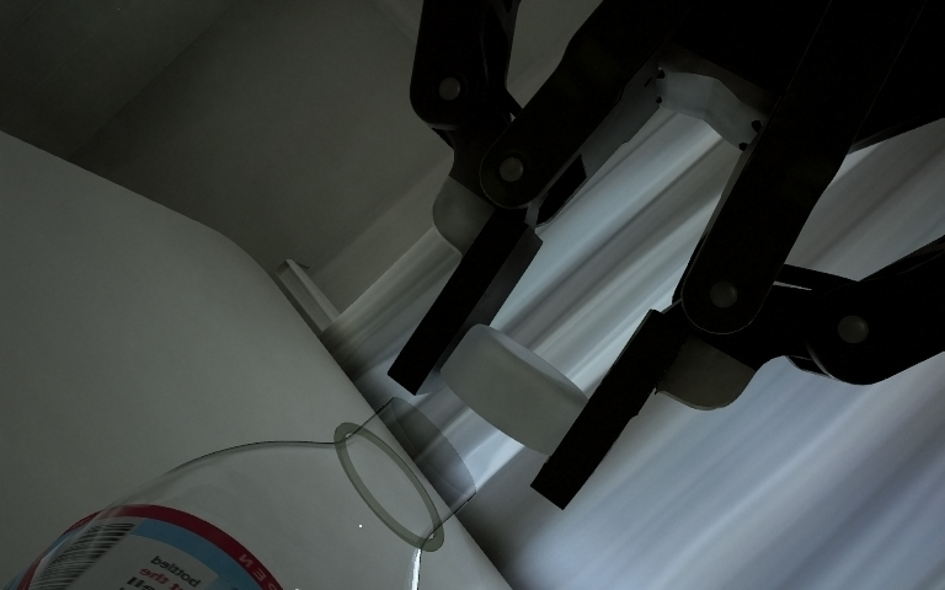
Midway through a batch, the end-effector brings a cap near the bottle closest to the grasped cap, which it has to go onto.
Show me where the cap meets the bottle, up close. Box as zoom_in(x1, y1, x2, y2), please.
zoom_in(340, 270, 590, 520)
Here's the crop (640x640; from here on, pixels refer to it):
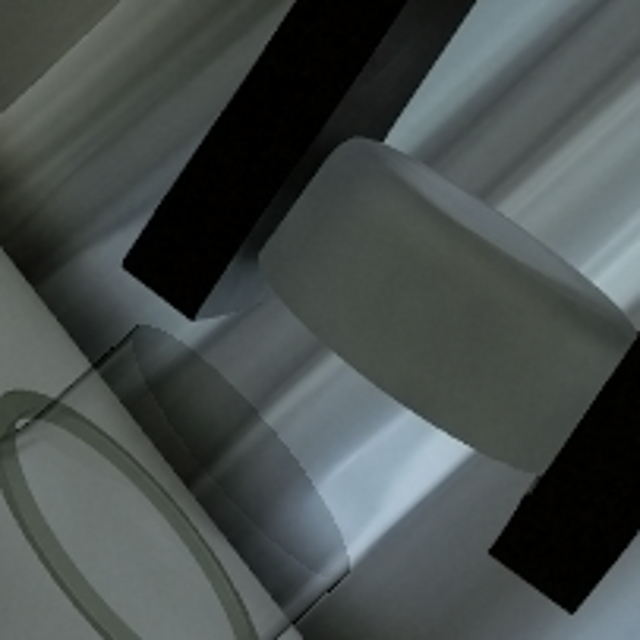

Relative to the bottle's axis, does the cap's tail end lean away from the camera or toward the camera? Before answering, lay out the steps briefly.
If it were straight, the cap would be seen about 83° from end-on
It's seen about 78° from end-on
Its tail end leans 83 - 78 = 5° toward the camera, so its leading end points away from the camera
So: Toward

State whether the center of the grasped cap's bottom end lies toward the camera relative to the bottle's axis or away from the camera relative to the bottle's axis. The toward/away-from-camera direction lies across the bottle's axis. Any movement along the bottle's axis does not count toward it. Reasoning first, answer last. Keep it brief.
Leading end at (409, 357), bottle at (242, 447)
Gap along the axis ≈ 11.7 mm
Pushed straight on, it lands at (295, 459)
Its miss has a component of 33.2 px away from the camera
Scale that way ≈ 3.15 px/mm
Offset = 33.2 / 3.15 = 10.5 mm
So: Away

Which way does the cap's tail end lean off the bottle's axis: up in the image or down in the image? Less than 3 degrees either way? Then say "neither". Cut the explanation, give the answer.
Up

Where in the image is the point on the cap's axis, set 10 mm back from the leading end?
(484, 249)

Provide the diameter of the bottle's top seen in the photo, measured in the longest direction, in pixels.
327 px

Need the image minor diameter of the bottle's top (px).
78 px

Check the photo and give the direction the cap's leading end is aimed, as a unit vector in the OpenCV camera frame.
[-0.56, 0.82, 0.08]

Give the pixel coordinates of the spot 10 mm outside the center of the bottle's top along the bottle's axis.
(348, 351)

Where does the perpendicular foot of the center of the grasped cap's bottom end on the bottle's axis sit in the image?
(366, 335)

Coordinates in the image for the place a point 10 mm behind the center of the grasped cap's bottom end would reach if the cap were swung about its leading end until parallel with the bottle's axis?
(508, 269)
